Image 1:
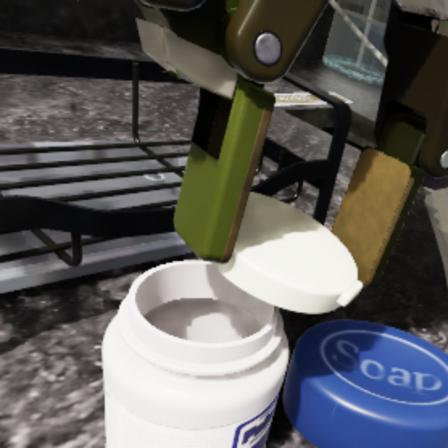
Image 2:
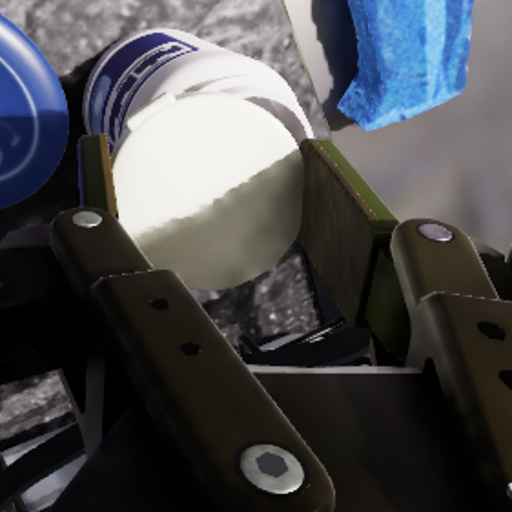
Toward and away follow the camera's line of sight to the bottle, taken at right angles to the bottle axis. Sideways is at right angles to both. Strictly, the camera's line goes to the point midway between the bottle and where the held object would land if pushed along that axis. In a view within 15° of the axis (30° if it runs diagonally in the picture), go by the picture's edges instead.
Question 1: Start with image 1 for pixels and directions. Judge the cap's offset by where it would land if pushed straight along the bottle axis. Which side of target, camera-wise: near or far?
Far.

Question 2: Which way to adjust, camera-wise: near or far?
Near.

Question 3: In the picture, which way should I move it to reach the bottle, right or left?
left

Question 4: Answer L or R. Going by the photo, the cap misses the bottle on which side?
R

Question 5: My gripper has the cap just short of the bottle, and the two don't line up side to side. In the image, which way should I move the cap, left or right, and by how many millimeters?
Left, 15.4 mm

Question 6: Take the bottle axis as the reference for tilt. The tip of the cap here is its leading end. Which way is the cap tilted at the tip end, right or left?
Left

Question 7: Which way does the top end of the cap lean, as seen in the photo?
Right
